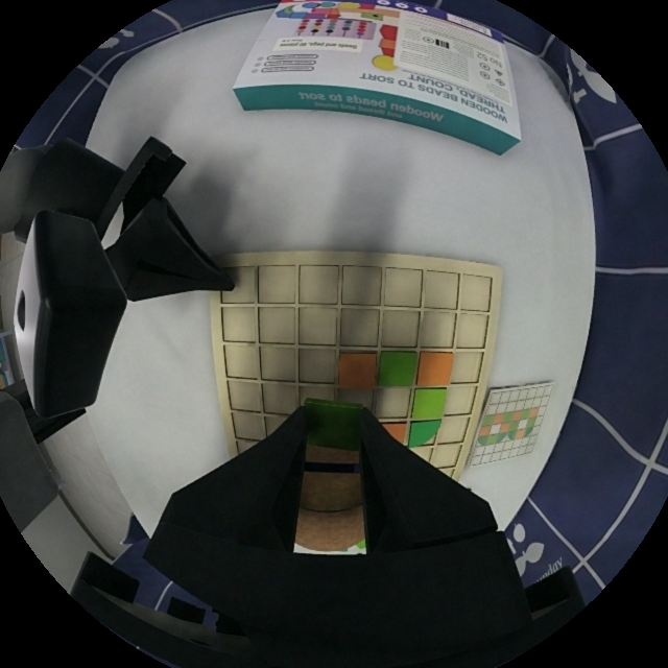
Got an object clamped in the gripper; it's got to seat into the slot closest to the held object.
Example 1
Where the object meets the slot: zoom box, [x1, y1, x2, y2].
[270, 380, 390, 500]
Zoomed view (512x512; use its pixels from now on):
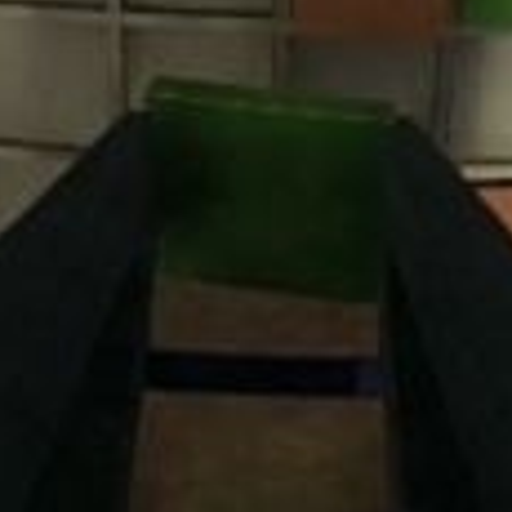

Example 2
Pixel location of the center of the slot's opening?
(241, 374)

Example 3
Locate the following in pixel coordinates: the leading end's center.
(267, 282)

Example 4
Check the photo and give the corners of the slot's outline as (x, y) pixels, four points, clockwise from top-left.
(125, 350), (359, 359), (362, 395), (118, 384)

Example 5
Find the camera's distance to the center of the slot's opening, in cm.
13.9 cm

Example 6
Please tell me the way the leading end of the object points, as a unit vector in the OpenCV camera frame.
[-0.03, 0.95, 0.32]

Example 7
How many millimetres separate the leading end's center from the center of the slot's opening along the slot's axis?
14 mm

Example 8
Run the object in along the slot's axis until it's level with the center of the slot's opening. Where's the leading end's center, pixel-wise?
(264, 372)

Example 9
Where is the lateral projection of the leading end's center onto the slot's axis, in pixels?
(242, 283)

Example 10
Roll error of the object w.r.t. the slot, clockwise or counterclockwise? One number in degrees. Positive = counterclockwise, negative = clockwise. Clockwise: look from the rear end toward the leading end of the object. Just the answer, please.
-7.5

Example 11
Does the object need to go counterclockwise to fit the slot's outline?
Yes

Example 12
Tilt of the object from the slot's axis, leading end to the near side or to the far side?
far side

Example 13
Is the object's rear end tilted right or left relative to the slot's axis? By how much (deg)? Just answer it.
right, 0.6 degrees
